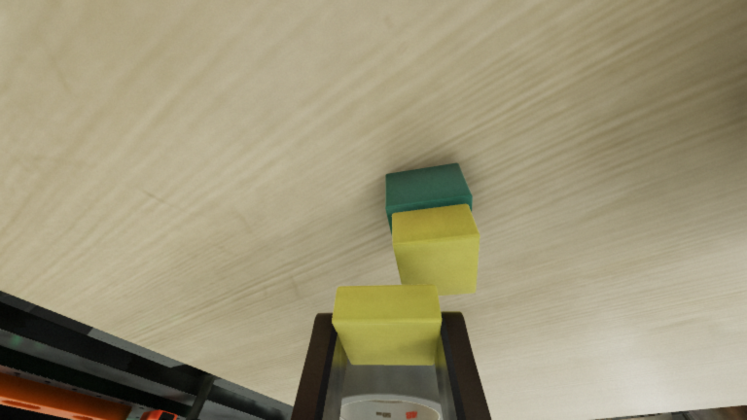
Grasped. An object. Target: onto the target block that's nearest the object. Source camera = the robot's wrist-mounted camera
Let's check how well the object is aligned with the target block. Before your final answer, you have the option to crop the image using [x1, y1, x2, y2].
[260, 110, 570, 420]
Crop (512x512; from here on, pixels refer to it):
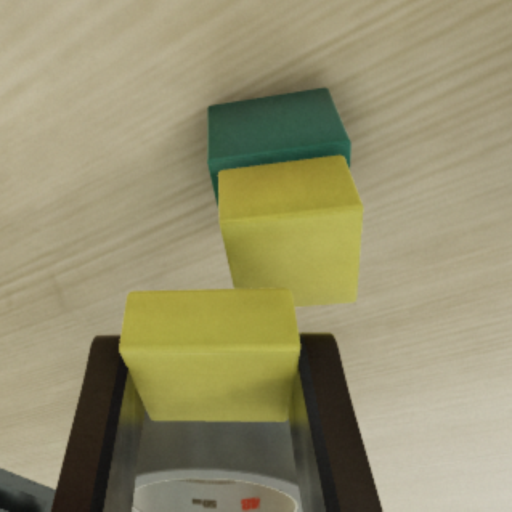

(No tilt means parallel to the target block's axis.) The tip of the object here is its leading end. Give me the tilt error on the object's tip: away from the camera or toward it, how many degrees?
Toward the camera, 3.2°

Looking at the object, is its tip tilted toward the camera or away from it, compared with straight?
toward

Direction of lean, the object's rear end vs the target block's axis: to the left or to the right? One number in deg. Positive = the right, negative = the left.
-0.4

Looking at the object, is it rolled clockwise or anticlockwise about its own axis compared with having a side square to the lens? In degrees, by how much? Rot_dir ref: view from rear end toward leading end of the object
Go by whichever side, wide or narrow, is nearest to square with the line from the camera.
Anticlockwise, 3.1°

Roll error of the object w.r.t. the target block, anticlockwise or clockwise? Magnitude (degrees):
Clockwise, 5.9°
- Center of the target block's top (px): (294, 267)
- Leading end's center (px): (213, 331)
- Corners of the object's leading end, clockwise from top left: (126, 288), (292, 284), (282, 366), (154, 367)
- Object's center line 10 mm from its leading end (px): (213, 385)
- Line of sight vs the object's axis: 63.6°
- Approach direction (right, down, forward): [0.04, -0.64, 0.77]
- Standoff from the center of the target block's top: 14.7 mm
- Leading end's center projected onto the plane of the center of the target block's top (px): (212, 269)
